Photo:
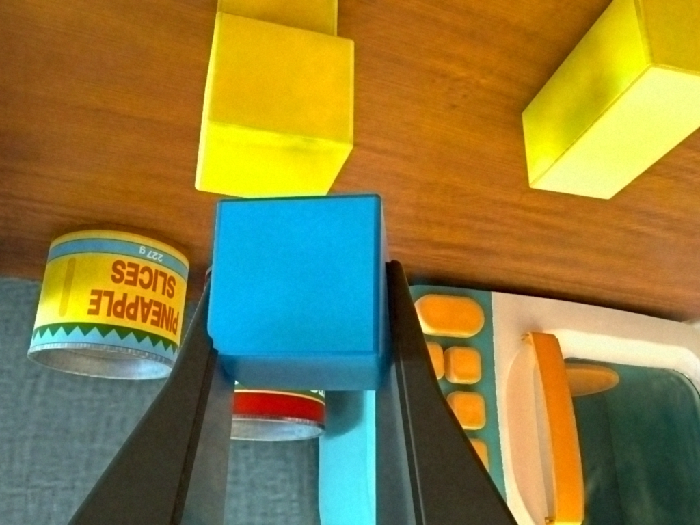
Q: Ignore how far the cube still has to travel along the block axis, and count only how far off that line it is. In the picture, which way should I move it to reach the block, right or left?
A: left

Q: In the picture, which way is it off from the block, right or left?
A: right

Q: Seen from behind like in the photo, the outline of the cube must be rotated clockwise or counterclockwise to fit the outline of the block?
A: clockwise

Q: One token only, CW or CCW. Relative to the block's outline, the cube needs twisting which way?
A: CW

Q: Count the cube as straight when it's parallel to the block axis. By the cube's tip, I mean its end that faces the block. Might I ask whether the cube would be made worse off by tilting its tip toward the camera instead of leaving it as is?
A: Yes

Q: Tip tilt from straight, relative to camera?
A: 2° toward the camera.

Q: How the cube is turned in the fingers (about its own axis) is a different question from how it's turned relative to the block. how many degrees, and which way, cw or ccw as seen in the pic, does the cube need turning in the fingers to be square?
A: 10° cw

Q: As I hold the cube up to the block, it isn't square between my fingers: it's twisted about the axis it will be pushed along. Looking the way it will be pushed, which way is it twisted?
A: Counterclockwise

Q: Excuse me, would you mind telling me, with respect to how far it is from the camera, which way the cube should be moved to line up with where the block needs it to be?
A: Farther from the camera
